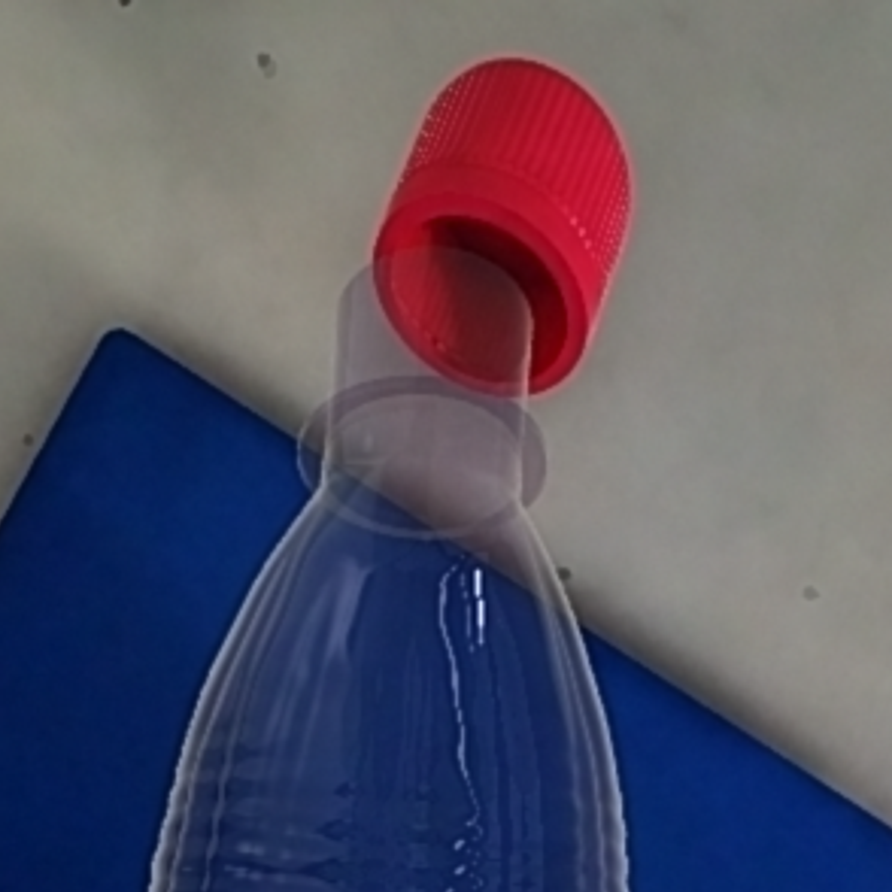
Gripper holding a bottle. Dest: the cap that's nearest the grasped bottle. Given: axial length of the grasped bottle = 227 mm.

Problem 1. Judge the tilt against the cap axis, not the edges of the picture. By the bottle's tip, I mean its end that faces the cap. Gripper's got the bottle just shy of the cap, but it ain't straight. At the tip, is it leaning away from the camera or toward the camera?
Away

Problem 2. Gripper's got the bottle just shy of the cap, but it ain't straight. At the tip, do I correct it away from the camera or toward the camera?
Toward

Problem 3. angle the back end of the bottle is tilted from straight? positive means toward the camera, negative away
+4°

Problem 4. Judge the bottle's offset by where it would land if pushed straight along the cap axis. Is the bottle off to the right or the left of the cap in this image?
The left

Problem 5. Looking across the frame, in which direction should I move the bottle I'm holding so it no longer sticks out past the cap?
To the right.

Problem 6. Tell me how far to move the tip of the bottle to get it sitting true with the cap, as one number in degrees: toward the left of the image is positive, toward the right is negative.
-17°

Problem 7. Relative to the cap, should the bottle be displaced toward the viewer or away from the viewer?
Away from the viewer
